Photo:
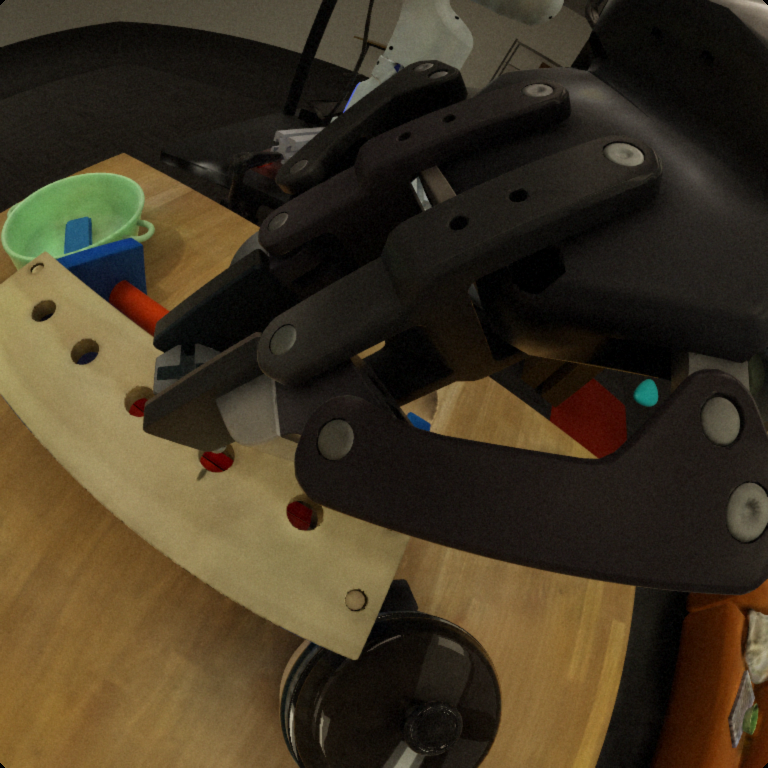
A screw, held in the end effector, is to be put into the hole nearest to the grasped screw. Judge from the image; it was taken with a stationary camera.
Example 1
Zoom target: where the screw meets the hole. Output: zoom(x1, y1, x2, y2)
zoom(170, 410, 270, 510)
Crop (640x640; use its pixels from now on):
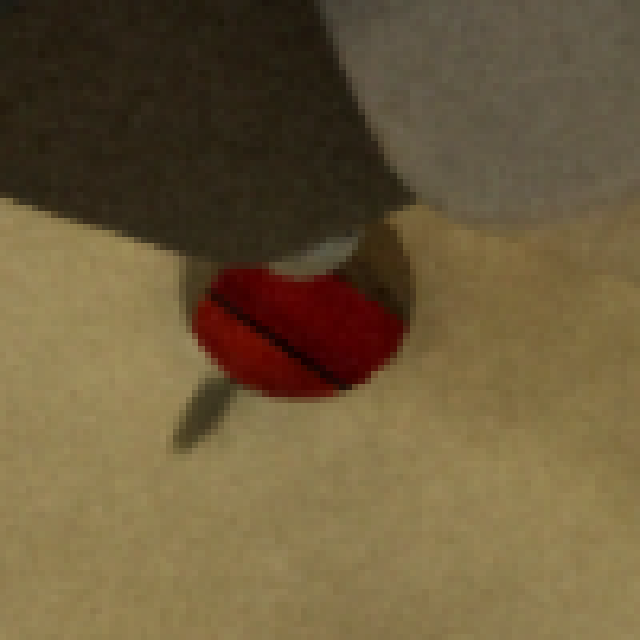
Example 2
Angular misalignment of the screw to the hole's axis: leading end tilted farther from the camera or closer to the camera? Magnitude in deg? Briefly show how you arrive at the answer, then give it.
Leading end at (304, 220)
10 mm back along its center line: (274, 156)
If it were straight, that would be at (302, 145)
The difference has a component of 9.3 px closer to the camera
At about 17.2 px/mm, that's 9.3 / 17.2 = 0.5 mm
Its tail end leans asin(0.5 / 10) = 3° that way, so its leading end points farther from the camera
Answer: 3 degrees farther
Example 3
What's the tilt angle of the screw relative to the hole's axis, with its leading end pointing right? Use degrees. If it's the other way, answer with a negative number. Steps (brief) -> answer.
Leading end at (304, 220)
10 mm back along its center line: (274, 156)
If it were straight, that would be at (302, 145)
The difference has a component of 28.1 px left
At about 18.37 px/mm, that's 28.1 / 18.37 = 1.5 mm
Its tail end leans asin(1.5 / 10) = 9° that way, so its leading end points right
Answer: 9
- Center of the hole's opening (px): (298, 285)
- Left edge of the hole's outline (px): (181, 286)
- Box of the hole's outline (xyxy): [182, 177, 413, 398]
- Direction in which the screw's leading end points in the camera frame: [-0.25, 0.49, 0.84]
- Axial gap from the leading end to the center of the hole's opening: 10.3 mm
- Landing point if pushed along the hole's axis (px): (305, 288)
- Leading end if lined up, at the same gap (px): (296, 218)
